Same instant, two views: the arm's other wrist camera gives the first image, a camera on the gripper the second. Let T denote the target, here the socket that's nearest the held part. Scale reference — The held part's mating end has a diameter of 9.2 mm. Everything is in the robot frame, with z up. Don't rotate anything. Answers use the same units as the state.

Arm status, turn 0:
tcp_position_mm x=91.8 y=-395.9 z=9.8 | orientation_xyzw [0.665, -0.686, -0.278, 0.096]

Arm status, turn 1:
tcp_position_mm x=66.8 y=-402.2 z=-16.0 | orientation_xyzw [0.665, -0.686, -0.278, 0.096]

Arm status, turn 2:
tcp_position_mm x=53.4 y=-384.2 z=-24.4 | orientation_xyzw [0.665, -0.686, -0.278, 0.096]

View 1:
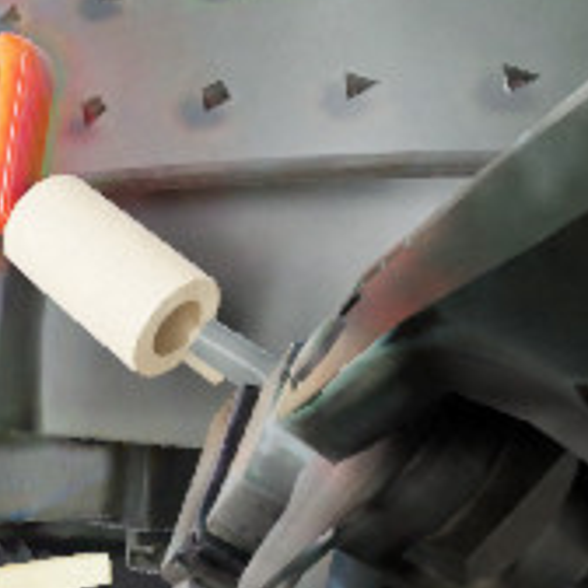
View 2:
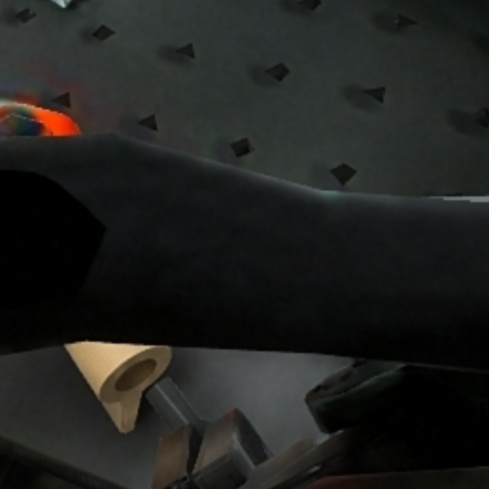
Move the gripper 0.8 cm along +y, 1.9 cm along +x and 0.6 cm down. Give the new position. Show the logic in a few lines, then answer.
Now at x=53.4 y=-384.2 z=-24.4
Move by x=19.0 y=8.0 z=-6.0
x: 53.4 + 19.0 = 72.4
y: -384.2 + 8.0 = -376.2
z: -24.4 - 6.0 = -30.4
So: x=72.4 y=-376.2 z=-30.4
